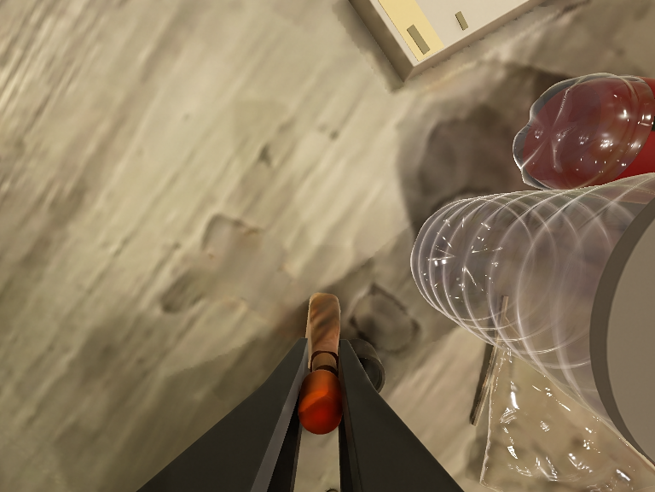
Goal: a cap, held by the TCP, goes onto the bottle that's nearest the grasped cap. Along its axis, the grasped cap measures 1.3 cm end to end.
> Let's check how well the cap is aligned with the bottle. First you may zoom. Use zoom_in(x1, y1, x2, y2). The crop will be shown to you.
zoom_in(250, 300, 380, 430)
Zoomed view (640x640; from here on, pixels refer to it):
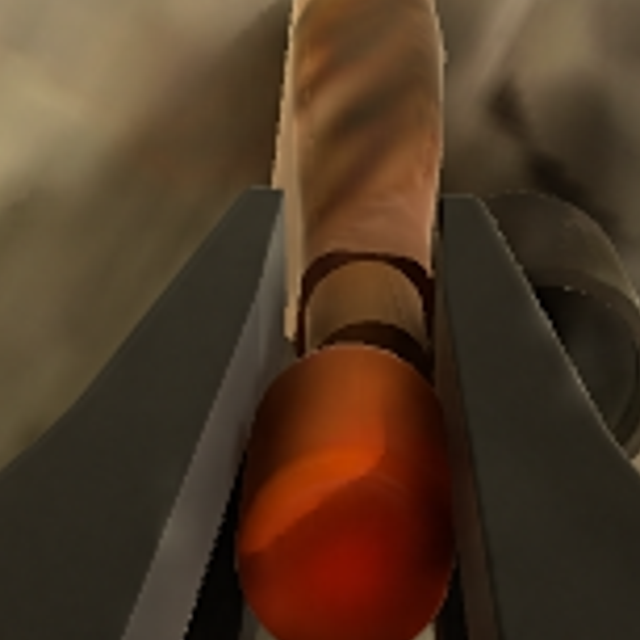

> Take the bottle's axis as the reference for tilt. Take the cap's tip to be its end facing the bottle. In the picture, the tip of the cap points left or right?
right

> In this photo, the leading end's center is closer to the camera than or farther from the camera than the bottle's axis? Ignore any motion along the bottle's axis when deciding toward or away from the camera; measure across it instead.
Closer

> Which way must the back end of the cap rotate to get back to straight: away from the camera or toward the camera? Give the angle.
Away from the camera, 3°

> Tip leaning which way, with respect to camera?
Away from the camera.

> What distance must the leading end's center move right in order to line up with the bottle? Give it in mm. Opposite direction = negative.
1

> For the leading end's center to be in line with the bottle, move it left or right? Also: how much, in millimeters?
Right, 1 mm
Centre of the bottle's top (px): (369, 383)
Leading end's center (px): (350, 435)
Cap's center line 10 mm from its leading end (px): (346, 529)
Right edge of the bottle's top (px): (434, 378)
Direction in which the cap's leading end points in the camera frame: [0.00, -0.02, 1.00]
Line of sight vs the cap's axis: 28 degrees
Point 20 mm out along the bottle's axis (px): (382, 574)
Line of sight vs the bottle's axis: 30 degrees
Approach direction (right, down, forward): [-0.05, -0.08, 1.00]
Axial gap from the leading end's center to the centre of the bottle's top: 12 mm
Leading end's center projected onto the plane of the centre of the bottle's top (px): (346, 340)
